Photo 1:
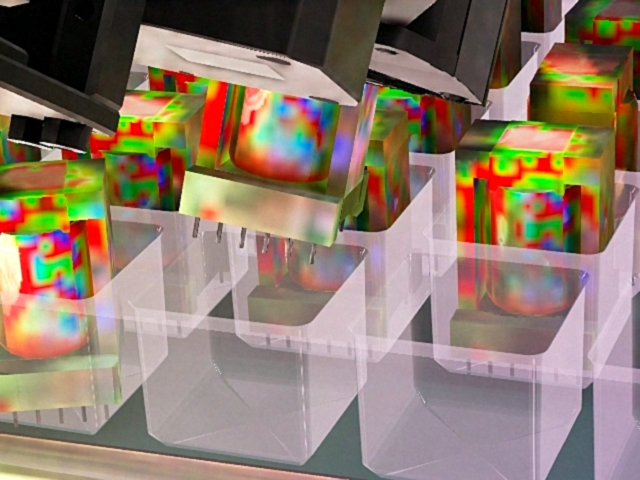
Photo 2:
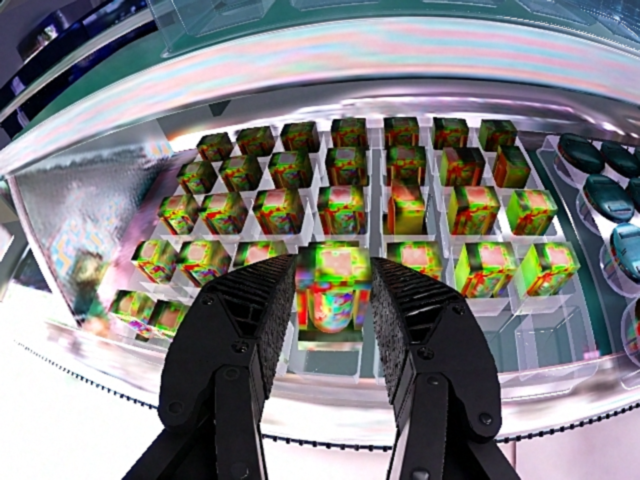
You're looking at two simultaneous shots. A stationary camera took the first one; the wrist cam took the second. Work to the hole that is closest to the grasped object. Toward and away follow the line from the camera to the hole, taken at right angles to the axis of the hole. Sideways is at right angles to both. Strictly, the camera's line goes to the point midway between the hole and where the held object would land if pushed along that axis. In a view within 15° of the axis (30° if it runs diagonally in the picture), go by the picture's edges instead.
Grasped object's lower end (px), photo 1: (269, 234)
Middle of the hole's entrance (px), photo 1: (250, 276)
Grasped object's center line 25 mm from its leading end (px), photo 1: (289, 120)
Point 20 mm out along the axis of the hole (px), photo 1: (244, 188)
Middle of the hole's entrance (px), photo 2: (325, 340)
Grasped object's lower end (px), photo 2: (329, 327)
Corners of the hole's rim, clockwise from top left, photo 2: (297, 306), (363, 310), (357, 376), (286, 370)
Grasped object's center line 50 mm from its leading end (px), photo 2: (333, 265)
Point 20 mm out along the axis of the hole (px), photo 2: (319, 328)
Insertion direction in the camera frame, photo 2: [0.17, 0.60, 0.78]
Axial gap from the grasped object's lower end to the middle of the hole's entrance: 7.7 mm
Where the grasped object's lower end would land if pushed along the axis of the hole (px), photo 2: (331, 331)
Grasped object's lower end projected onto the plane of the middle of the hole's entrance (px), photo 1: (271, 266)
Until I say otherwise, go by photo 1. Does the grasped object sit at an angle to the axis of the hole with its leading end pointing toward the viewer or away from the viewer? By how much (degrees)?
Toward, 8 degrees
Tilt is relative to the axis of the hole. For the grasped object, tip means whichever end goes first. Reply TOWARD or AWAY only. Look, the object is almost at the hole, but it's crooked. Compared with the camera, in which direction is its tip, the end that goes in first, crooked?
TOWARD
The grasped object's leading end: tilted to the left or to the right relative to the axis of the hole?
Left
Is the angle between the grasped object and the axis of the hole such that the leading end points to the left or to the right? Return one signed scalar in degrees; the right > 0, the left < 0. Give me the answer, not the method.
-13
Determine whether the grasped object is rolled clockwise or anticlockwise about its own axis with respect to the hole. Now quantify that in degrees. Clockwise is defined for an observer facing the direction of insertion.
Anticlockwise, 8 degrees
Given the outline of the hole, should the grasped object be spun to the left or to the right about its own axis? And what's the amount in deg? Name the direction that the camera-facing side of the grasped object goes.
Left, 8 degrees
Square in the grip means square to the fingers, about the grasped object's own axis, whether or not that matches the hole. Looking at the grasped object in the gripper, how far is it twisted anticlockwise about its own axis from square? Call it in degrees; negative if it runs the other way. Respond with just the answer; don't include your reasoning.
2
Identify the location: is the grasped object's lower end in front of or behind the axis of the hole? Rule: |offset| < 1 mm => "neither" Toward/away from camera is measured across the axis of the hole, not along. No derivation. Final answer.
Behind
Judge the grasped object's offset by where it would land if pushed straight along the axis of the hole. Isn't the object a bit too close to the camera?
No
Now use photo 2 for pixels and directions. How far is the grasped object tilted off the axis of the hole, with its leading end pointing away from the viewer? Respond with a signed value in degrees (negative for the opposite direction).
-6
